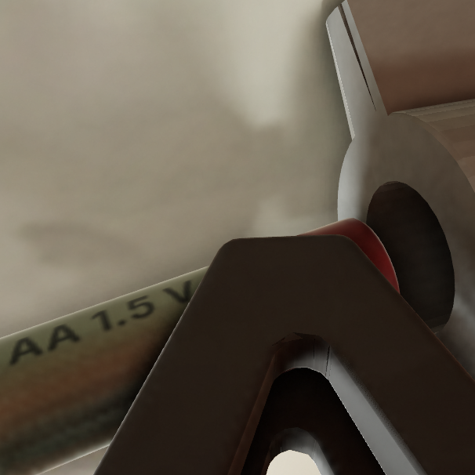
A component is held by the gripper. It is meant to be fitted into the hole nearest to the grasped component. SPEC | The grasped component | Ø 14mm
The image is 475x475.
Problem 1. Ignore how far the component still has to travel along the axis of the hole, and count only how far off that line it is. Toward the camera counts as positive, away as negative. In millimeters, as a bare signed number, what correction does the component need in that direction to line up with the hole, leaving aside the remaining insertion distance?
5.6
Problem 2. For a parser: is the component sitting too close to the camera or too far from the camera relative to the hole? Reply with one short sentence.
It is too far from the camera.
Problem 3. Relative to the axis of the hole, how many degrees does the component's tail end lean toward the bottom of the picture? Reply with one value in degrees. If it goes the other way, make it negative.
5
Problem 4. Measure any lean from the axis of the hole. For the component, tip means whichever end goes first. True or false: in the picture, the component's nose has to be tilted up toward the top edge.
False
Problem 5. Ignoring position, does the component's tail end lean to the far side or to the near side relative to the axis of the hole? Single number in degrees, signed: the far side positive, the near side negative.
5
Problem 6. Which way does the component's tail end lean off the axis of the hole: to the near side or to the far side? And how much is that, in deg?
5 degrees to the far side
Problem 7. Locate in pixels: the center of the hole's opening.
x=406, y=258
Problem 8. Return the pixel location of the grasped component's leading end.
x=380, y=267
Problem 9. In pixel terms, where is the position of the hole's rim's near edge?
x=448, y=246
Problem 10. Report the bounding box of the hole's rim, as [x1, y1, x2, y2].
[366, 181, 454, 335]
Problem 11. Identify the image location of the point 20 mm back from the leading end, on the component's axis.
x=226, y=326
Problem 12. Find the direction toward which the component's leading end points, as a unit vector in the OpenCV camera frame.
[0.90, -0.28, 0.34]
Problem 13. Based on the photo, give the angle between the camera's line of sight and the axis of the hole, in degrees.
60
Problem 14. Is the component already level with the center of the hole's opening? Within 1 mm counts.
Yes
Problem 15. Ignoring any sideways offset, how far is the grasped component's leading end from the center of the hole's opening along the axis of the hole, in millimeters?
0.6 mm
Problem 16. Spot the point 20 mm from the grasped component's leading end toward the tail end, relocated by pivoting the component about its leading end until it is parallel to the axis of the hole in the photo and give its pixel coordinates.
x=225, y=309
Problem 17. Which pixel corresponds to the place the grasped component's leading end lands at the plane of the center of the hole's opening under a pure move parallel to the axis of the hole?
x=384, y=266
